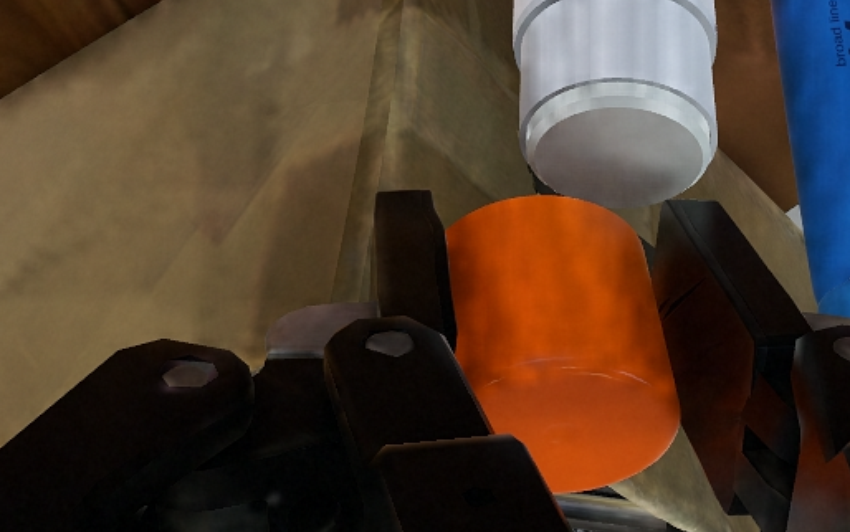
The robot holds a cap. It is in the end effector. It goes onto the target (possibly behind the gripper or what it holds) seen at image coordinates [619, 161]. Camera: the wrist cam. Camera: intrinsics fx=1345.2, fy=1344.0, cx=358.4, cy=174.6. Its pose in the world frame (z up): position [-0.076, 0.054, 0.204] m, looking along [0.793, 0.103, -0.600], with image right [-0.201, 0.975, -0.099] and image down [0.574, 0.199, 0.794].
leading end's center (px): [534, 267]
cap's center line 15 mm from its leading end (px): [547, 363]
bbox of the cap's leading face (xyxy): [426, 193, 644, 334]
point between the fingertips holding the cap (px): [535, 265]
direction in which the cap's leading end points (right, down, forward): [-0.01, -0.71, 0.71]
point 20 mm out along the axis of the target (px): [622, 296]
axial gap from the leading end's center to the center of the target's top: 10.6 mm
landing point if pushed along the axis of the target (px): [536, 200]
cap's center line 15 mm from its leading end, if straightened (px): [532, 371]
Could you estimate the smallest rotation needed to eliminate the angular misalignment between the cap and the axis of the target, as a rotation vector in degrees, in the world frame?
[4, 9, 0]
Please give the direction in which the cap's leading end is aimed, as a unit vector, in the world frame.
[0.15, -0.07, -0.99]
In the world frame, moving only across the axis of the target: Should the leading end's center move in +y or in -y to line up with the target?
+y
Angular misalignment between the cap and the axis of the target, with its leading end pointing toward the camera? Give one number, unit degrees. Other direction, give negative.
-7
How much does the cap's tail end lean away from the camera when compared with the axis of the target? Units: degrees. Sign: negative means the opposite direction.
-7
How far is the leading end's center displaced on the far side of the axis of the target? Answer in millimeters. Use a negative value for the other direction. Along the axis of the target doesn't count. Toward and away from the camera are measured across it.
8.5
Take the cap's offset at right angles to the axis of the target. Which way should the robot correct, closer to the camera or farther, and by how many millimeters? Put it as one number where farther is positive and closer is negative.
-8.5 mm
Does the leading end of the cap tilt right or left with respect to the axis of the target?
left
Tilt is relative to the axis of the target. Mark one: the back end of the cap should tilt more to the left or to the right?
left
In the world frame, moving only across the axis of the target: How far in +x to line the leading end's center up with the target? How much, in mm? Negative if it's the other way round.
-11.4
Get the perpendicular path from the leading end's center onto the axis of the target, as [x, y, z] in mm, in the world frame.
[-11.4, 7.2, 0.0]
